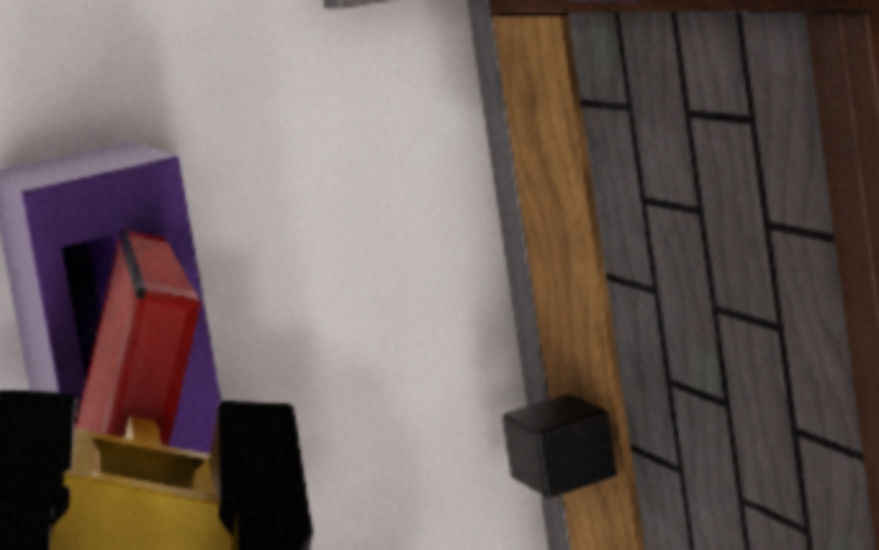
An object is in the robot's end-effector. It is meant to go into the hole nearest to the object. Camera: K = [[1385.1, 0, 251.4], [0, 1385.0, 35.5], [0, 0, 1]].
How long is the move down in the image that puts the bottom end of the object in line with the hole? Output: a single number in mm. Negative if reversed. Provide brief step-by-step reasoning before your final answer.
Leading end at x=115, y=354, hole at x=109, y=363
Gap along the axis ≈ 3.4 mm
Pushed straight in, it lands at x=110, y=349
Its miss has a component of 13.1 px up in the image
Scale that way ≈ 5.81 px/mm
Offset = 13.1 / 5.81 = 2.3 mm
Final answer: 2.3
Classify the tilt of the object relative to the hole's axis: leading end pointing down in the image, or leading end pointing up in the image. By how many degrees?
2° down
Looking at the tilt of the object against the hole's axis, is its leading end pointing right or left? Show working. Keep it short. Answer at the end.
Leading end at x=115, y=354
50 mm back along its center line: x=126, y=429
If it were straight, that would be at x=211, y=438
The difference has a component of 82.1 px left
At about 7.15 px/mm, that's 82.1 / 7.15 = 11.5 mm
Its back end leans asin(11.5 / 50) = 13° that way, so its leading end points right
Final answer: Right
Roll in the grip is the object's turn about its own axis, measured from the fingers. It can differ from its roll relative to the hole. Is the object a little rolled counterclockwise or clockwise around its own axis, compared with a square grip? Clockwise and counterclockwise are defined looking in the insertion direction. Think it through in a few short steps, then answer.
Across its leading end, its midline runs from x=92, y=349 to x=138, y=359
Square in the fingers, that would run from x=92, y=353 to x=139, y=355
So it's rolled about 8° clockwise
Final answer: Clockwise
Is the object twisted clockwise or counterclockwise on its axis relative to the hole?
Clockwise
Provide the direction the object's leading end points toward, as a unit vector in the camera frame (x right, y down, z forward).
[-0.13, 0.03, 0.99]
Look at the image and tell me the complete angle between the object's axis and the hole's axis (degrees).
13
